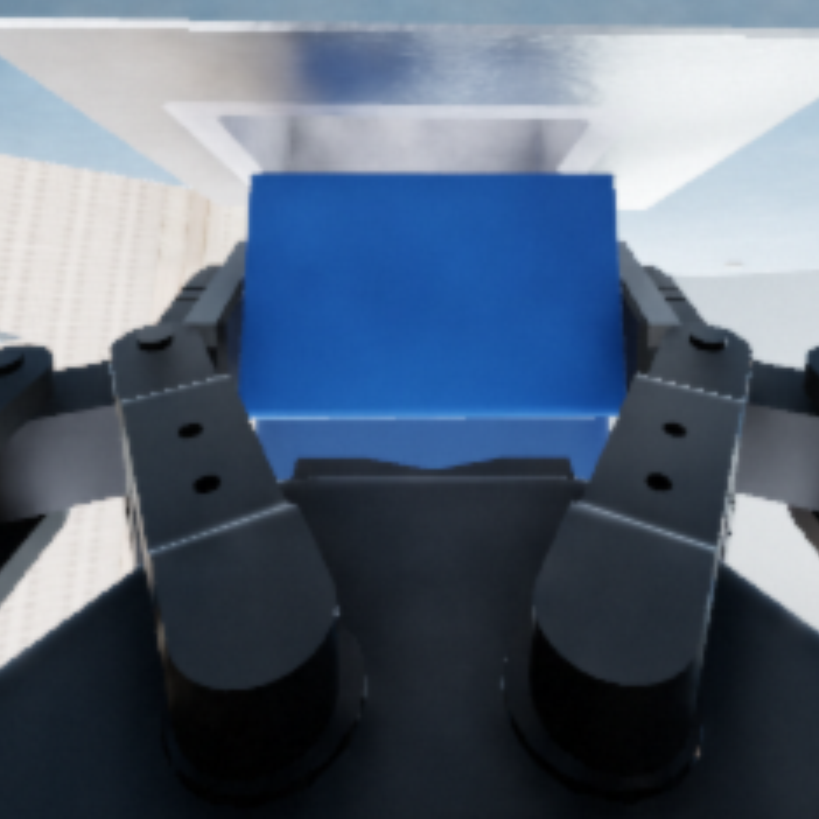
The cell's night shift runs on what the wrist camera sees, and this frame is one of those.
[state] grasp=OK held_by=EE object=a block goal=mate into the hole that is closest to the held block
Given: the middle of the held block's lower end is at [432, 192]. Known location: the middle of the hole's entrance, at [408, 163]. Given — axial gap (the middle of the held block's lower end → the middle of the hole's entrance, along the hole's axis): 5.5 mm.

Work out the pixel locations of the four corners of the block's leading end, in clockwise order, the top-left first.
[247, 172], [617, 172], [555, 206], [306, 206]
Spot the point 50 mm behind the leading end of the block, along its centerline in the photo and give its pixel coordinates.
[432, 446]
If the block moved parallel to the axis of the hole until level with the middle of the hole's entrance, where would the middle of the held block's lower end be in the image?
[432, 167]
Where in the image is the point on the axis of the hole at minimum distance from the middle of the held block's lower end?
[408, 189]
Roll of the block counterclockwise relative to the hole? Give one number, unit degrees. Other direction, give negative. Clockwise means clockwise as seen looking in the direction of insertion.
0.1
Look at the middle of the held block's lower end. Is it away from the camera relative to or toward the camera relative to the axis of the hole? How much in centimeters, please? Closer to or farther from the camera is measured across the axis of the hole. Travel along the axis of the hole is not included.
Hard to tell from this view: somewhere between 0.70 cm toward and 0.70 cm away. I'd look again from closer, or from another side.
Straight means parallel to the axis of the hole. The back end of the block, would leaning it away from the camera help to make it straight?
No
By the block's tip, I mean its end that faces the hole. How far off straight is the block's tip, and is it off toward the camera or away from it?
5.3°, toward the camera
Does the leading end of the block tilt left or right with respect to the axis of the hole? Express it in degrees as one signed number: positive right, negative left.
-0.5
